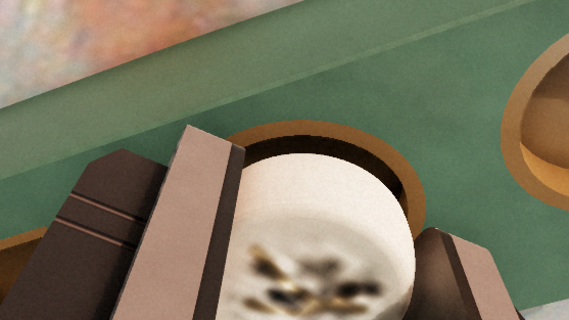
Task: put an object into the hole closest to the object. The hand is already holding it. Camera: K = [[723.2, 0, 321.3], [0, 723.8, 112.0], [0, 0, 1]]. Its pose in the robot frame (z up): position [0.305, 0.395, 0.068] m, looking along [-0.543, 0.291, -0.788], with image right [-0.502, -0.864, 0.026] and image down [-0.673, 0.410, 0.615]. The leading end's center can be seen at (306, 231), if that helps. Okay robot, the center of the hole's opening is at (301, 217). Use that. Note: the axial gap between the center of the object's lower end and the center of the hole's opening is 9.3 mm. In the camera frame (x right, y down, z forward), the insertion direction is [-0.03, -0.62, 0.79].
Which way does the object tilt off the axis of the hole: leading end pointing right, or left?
Right

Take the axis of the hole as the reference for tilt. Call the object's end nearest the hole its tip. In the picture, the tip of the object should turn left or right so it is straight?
left

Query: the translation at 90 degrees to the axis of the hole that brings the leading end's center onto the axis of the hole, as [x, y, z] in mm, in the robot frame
[-5.9, 4.2, 0.0]

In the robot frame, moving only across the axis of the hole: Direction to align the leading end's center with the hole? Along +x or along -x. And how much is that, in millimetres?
-x, 5.9 mm

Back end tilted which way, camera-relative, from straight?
Toward the camera.

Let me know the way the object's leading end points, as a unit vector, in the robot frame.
[-0.14, 0.00, -0.99]

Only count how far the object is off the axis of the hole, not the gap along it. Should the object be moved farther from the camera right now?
Yes

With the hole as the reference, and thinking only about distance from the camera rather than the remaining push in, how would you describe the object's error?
Closer to the camera than the target

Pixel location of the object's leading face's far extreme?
(306, 304)

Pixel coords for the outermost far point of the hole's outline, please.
(302, 285)

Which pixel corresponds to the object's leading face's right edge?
(408, 235)

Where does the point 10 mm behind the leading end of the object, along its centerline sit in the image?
(301, 293)

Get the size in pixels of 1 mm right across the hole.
7.4

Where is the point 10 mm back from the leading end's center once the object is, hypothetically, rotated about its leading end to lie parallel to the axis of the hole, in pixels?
(307, 300)

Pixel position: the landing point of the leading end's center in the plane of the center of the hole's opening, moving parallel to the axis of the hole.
(306, 178)

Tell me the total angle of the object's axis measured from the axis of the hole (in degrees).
8°
